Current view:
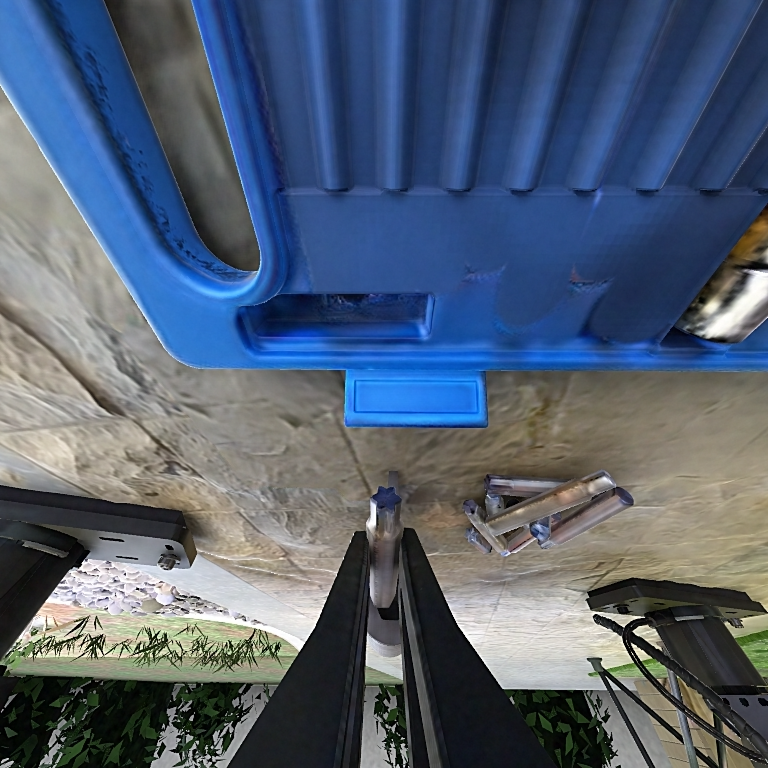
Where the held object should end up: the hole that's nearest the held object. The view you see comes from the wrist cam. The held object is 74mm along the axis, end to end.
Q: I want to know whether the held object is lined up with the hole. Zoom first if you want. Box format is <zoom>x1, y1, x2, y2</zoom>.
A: <zoom>320, 540, 420, 640</zoom>
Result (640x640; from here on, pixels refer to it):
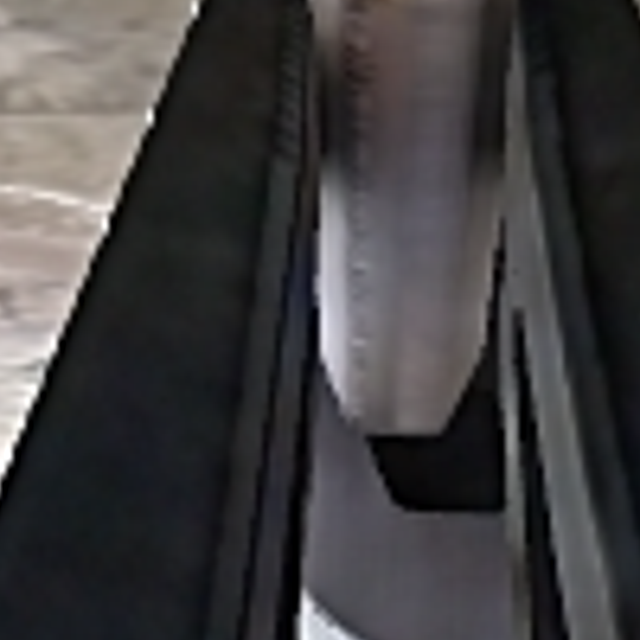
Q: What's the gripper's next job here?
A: Tilt the held object's rear end 4° toward the bottom of the picture, pivoting on its leading end. Move the held object 3.4 mm right and 2.1 mm toward the bottom of the picture. Then slide it straight in.
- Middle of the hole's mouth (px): [451, 390]
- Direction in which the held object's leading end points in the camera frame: [-0.02, 0.80, 0.60]
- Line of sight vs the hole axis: 11°
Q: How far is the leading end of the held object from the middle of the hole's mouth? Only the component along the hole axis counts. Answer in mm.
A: Unclear when looking along the axis: about 0 to 10 mm. A side view would help.
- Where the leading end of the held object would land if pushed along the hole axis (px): [399, 351]
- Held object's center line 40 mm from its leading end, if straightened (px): [395, 146]
